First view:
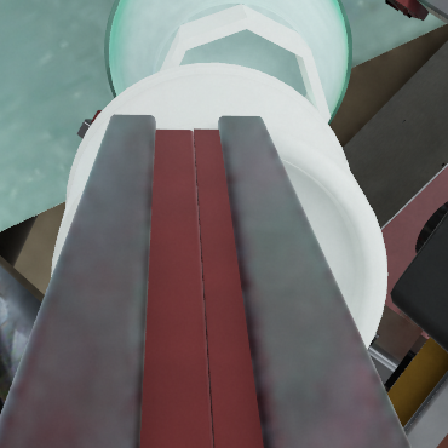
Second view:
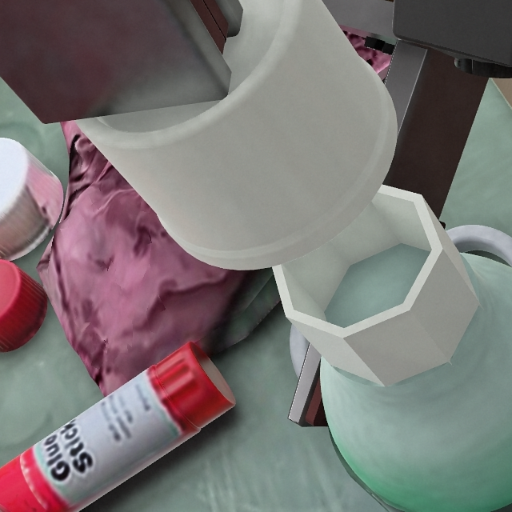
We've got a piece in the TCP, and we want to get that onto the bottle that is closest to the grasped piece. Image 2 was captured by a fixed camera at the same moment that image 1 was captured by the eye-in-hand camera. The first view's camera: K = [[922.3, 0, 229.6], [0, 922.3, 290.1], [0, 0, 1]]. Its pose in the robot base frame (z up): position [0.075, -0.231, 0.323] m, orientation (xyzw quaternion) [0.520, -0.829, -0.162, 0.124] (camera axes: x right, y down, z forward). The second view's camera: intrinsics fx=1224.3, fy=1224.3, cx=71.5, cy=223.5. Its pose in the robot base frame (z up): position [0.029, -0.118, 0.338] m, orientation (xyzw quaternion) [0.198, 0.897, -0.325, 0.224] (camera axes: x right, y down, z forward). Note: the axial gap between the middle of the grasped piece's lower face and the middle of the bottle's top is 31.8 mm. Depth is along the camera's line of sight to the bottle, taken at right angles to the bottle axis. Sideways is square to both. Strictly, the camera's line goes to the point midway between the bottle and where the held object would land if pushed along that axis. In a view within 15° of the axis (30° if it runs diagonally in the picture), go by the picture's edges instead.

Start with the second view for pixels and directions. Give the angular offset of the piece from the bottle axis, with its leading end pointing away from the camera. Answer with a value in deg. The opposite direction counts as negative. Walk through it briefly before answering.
If it were straight, the piece would be seen about 42° from end-on
It's seen about 44° from end-on
Its tail end leans 44 - 42 = 2° farther from the camera, so its leading end points closer to the camera
Answer: -2
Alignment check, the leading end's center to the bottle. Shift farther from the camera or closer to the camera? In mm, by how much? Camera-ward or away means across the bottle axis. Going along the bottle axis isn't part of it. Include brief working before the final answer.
The second view: leading end at [278, 164], bottle at [352, 256]
The first view: leading end at [209, 202], bottle at [240, 111]
Let g be the gap along the axis, d the offset away from the second view's camera, and s the offset to the right in the second view
s ≈ -0.3 mm
In the second view it looks 14.3 mm out along the axis: 0.6 g + 0.8 d = 14.3
In the first view it looks -5.6 mm across the axis (right is positive): 0.93 d + 0.37 s = -5.6
Solving: g = 31.7 mm, d = -5.9 mm
Answer: 5.9 mm farther
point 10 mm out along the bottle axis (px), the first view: [244, 128]
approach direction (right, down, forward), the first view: [-0.04, -0.40, 0.92]
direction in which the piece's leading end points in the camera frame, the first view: [-0.06, -0.38, 0.92]
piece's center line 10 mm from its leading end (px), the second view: [241, 117]
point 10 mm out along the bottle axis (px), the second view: [325, 221]
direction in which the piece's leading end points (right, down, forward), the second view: [0.54, 0.51, 0.67]
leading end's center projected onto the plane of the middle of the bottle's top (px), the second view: [372, 283]
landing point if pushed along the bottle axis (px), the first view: [205, 133]
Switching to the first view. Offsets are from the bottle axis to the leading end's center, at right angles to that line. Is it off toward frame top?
No
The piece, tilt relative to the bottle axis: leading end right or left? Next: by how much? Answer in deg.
1 degree left
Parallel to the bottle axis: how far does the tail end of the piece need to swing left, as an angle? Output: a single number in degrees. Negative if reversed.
+1
